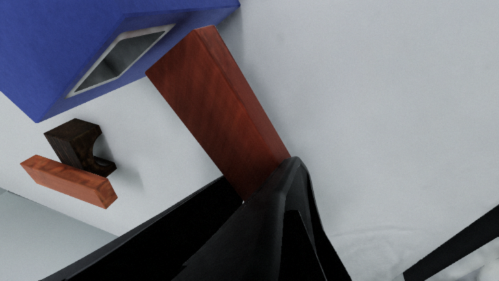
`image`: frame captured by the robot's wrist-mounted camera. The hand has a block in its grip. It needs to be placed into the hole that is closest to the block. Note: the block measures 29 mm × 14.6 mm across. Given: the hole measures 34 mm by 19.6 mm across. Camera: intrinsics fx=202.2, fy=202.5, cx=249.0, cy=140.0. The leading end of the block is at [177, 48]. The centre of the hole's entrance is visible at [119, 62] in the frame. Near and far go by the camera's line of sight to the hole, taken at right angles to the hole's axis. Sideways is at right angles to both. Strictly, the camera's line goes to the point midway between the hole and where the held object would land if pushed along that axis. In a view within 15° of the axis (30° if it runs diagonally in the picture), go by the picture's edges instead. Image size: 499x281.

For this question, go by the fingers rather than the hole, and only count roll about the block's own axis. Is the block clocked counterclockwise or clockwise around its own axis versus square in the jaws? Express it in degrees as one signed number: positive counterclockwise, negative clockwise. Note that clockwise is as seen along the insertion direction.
1

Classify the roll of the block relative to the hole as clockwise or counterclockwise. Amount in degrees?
Counterclockwise, 1 degree

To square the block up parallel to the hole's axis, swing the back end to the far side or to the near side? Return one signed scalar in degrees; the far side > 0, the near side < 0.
0

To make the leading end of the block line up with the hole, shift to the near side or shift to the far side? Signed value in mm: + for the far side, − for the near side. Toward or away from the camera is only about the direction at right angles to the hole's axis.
0.0
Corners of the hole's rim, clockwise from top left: [120, 39], [166, 30], [118, 76], [73, 93]
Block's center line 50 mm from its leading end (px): [247, 152]
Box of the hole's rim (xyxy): [73, 30, 166, 93]
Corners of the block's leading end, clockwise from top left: [142, 72], [192, 28], [214, 23], [167, 62]
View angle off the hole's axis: 77 degrees
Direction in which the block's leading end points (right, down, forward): [-0.51, -0.78, -0.36]
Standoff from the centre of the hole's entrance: 5.7 mm
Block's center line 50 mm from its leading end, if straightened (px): [247, 152]
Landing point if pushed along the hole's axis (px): [167, 33]
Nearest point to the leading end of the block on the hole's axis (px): [131, 77]
